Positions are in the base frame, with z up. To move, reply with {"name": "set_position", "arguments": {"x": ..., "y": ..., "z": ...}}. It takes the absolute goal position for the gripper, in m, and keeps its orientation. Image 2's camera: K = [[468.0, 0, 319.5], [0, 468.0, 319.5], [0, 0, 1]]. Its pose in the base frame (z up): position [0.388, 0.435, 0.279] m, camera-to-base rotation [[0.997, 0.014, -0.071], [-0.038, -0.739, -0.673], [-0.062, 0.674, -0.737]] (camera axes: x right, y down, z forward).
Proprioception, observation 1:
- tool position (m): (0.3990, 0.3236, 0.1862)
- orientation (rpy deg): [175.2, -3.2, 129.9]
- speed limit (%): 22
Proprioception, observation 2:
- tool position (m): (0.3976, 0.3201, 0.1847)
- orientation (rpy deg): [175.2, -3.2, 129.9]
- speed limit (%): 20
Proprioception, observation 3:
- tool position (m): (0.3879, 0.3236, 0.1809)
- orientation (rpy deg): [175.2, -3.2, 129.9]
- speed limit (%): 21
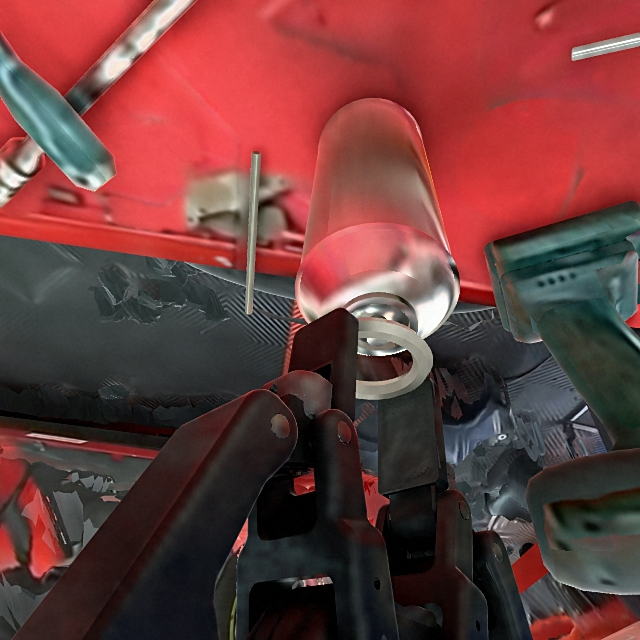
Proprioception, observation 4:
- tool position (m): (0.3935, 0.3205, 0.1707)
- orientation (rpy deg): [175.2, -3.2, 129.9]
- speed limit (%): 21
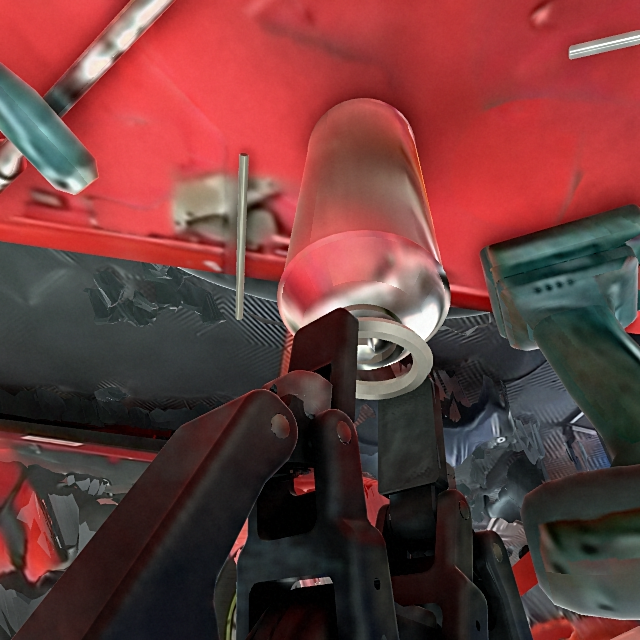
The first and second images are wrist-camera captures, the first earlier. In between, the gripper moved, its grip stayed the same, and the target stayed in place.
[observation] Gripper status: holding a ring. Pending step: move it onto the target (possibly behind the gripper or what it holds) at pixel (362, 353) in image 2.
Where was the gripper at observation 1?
(0.3990, 0.3236, 0.1862)
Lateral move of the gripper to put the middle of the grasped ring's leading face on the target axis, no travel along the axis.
{"name": "set_position", "arguments": {"x": 0.3914, "y": 0.3182, "z": 0.1707}}
